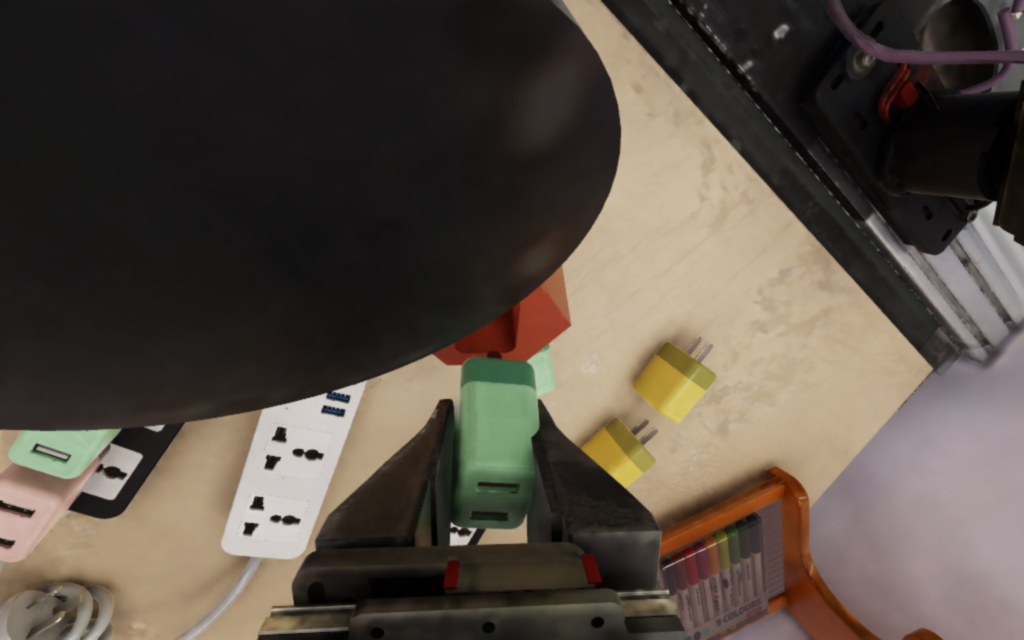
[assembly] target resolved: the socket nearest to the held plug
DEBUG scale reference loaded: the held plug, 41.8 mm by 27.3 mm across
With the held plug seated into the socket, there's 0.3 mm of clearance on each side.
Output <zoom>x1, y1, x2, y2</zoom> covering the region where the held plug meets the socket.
<zoom>300, 190, 680, 570</zoom>
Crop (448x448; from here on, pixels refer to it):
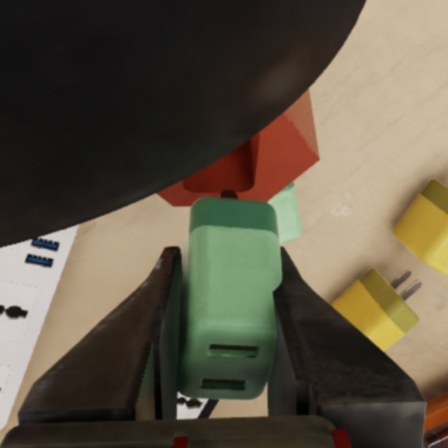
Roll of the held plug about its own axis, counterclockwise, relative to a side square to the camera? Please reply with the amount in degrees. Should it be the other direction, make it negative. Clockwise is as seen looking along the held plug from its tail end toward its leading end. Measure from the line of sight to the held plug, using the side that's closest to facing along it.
-9
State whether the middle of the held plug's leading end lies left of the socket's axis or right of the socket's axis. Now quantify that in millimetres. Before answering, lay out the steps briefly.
Leading end at [226, 203], socket at [219, 162]
Gap along the axis ≈ 15.5 mm
Pushed straight in, it lands at [224, 167]
Its miss has a component of 5.8 px right
Scale that way ≈ 2.71 px/mm
Offset = 5.8 / 2.71 = 2.1 mm
=> Right, 2.1 mm
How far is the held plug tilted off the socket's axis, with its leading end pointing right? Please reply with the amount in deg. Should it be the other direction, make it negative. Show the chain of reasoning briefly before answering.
Leading end at [226, 203]
50 mm back along its center line: [227, 329]
If it were straight, that would be at [230, 346]
The difference has a component of 2.0 px left
At about 3.4 px/mm, that's 2.0 / 3.4 = 0.6 mm
Its tail end leans asin(0.6 / 50) = 1° that way, so its leading end points right
=> 1
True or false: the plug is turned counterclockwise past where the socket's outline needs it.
False
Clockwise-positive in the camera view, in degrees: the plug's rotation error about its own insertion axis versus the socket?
7°
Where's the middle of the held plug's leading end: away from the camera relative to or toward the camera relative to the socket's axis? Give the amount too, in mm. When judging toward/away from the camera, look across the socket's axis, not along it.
Away, 3.7 mm
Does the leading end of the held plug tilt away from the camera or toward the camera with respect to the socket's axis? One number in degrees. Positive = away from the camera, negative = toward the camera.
14
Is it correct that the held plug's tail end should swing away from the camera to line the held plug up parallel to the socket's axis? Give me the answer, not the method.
Yes
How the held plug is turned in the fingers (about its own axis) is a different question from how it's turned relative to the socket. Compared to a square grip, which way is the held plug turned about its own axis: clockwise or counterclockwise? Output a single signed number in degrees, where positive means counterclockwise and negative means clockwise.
-9
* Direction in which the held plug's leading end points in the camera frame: [-0.04, -0.65, 0.76]
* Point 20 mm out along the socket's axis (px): [220, 209]
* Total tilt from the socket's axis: 14 deg
